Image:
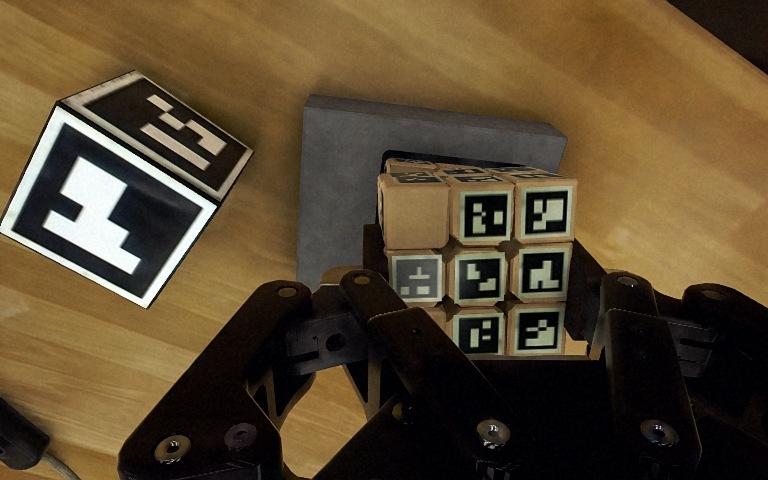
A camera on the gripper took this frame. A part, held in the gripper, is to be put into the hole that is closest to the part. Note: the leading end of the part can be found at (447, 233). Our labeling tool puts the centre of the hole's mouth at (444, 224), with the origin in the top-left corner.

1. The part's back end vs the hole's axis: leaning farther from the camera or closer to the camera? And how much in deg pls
Closer, 14°
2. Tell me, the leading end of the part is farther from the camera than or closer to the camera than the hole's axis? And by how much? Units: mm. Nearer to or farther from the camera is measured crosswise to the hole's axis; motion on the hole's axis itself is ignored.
Closer, 1.0 mm
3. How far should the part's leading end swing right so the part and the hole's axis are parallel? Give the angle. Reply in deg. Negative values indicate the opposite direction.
4
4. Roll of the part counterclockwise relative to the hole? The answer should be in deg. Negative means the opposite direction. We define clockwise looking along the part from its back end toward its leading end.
1
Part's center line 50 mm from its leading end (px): (471, 271)
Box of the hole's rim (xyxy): [366, 148, 532, 288]
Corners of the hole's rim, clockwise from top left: (383, 148), (532, 165), (496, 288), (366, 276)
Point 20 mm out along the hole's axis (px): (451, 247)
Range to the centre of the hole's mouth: 20.8 cm
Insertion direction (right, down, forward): [-0.03, -0.48, 0.88]
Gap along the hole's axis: 9.9 mm
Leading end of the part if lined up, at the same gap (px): (448, 235)
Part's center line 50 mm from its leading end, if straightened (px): (470, 307)
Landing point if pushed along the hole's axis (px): (444, 222)
